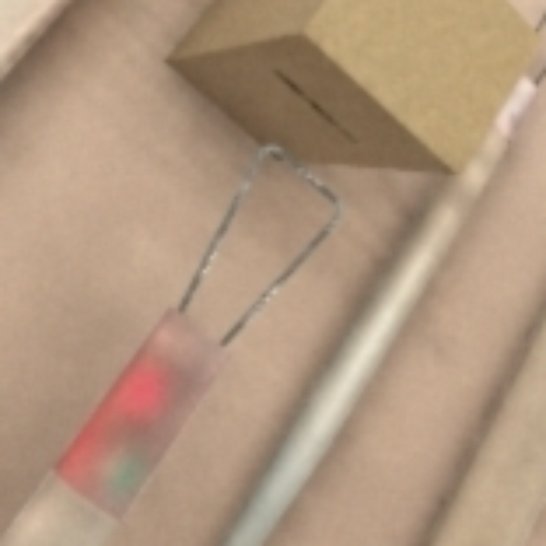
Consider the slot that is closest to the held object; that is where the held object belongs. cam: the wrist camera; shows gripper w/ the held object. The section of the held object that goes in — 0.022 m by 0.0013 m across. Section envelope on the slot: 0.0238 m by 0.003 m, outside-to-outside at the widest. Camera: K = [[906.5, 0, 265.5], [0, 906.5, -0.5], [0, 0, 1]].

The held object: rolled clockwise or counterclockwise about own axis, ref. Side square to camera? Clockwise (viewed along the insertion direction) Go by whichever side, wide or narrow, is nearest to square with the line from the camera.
clockwise
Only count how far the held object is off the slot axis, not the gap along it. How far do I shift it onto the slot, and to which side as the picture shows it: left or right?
6.2 mm to the left
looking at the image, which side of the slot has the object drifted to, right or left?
right
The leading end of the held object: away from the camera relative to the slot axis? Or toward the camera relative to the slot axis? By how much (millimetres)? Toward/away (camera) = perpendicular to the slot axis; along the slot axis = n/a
Hard to tell from this view: probably between 13.0 mm toward and 2.0 mm toward. A closer look or another angle would help.
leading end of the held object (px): x=309, y=172
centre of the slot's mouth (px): x=316, y=107
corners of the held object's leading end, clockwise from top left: x=270, y=139, x=272, y=139, x=347, y=205, x=344, y=204
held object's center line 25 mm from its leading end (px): x=233, y=282
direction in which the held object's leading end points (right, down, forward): [0.58, -0.74, 0.34]
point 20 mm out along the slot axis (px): x=261, y=186
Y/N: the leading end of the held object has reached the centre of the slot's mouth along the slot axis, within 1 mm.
no
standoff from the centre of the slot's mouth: 13.8 mm
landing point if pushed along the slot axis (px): x=347, y=117
